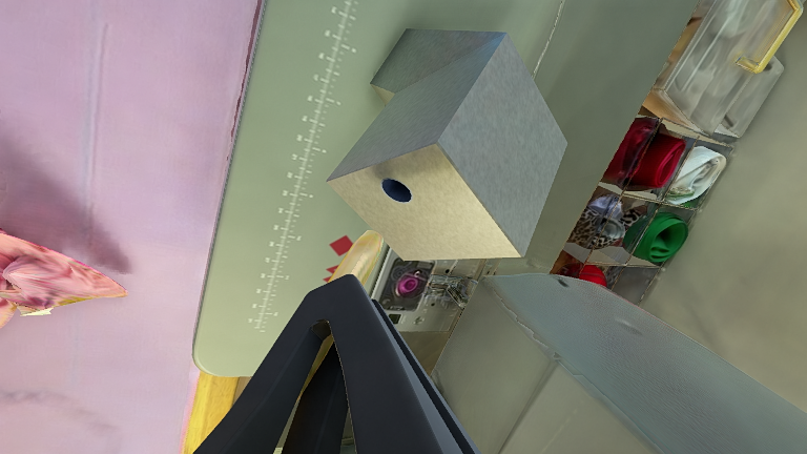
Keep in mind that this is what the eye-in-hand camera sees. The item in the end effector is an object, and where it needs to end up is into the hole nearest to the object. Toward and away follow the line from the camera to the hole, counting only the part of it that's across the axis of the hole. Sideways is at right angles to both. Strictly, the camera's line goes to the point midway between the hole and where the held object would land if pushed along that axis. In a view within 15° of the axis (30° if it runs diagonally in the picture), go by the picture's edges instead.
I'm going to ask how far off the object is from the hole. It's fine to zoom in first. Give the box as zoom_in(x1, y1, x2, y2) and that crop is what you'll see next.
zoom_in(290, 130, 430, 270)
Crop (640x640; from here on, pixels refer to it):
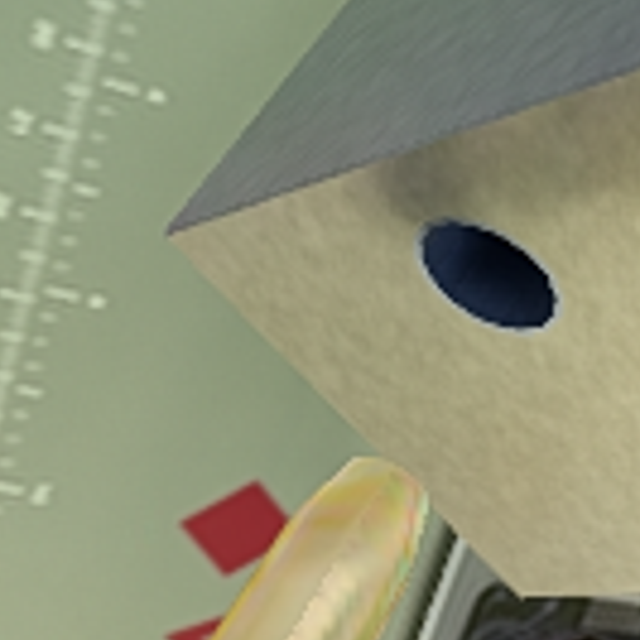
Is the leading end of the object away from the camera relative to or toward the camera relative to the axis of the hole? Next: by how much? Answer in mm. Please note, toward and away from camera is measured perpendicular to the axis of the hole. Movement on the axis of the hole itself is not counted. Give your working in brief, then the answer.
Leading end at [393, 476], hole at [488, 277]
Gap along the axis ≈ 14.6 mm
Pushed straight in, it lands at [494, 321]
Its miss has a component of 33.1 px away from the camera
Scale that way ≈ 7.61 px/mm
Offset = 33.1 / 7.61 = 4.3 mm
So: 4.3 mm away
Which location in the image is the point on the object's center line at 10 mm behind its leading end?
[323, 593]
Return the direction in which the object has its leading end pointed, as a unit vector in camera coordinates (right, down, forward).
[0.42, -0.74, 0.53]
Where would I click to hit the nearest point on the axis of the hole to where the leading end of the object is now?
[384, 436]
